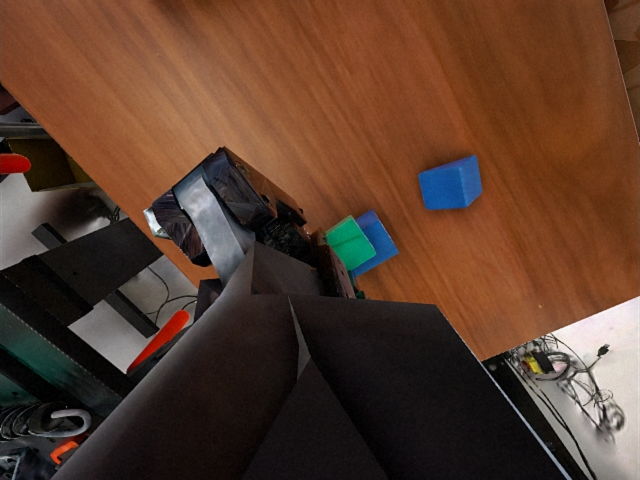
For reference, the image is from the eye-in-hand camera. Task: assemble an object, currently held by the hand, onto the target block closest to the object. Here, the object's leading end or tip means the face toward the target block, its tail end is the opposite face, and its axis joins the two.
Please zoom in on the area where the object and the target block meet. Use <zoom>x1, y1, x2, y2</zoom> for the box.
<zoom>190, 90, 450, 350</zoom>
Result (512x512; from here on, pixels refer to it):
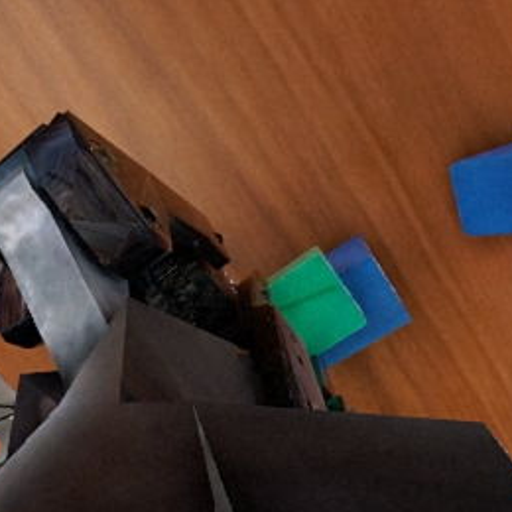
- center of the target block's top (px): (318, 331)
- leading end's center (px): (266, 326)
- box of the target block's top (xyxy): [226, 253, 413, 400]
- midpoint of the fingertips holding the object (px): (265, 330)
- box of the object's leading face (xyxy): [174, 244, 362, 401]
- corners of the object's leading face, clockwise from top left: (174, 341), (316, 244), (362, 310), (221, 401)
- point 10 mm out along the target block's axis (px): (320, 344)
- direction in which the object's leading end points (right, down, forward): [0.05, -0.27, 0.96]
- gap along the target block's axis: 4.2 mm
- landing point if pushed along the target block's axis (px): (267, 321)
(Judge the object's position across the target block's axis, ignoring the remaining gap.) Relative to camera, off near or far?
Near
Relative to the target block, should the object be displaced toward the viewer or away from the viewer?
Away from the viewer
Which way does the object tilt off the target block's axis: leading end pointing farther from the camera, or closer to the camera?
farther
